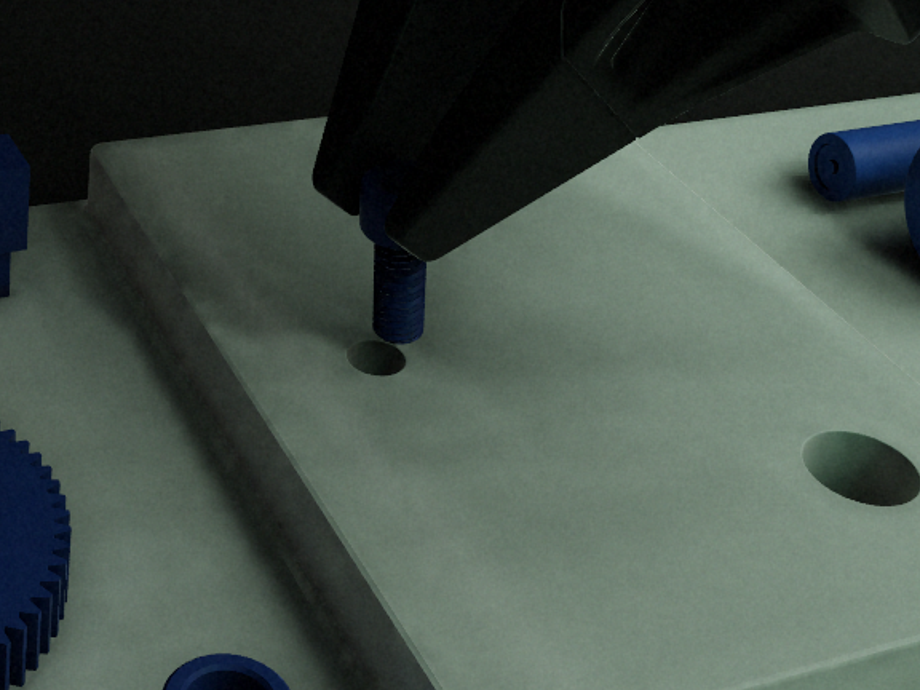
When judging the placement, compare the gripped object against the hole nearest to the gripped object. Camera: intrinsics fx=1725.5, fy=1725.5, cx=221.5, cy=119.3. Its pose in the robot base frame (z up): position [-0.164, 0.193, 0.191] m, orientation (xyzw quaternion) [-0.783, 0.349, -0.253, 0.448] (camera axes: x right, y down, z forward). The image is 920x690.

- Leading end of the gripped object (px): (398, 329)
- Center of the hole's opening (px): (376, 357)
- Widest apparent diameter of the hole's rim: 58 px
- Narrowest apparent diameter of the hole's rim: 34 px
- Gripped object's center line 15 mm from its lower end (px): (400, 251)
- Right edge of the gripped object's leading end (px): (424, 331)
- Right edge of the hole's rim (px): (405, 362)
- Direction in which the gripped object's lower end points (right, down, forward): [0.03, 0.84, 0.55]
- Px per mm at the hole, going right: 6.5
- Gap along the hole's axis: 5.1 mm
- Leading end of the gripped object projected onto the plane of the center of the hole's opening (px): (393, 356)
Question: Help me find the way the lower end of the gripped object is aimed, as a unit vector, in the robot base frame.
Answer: [0.14, -0.03, -0.99]
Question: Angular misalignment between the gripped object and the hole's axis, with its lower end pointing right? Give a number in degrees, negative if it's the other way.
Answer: 6
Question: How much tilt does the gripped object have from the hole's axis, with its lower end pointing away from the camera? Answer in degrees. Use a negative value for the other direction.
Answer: 6
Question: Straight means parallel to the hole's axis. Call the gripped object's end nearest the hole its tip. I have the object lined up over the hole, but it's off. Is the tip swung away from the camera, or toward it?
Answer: Away from the camera.
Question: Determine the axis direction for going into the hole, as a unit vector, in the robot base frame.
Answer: [0.00, 0.00, -1.00]
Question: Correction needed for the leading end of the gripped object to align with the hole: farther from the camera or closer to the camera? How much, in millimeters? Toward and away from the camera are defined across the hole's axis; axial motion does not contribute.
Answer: 1.2 mm closer
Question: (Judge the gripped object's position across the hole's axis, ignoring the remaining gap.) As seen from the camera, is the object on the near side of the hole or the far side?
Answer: far
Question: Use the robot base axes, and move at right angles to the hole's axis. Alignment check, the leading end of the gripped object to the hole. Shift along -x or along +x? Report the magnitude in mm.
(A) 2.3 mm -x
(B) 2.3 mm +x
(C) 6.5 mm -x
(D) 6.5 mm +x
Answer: A
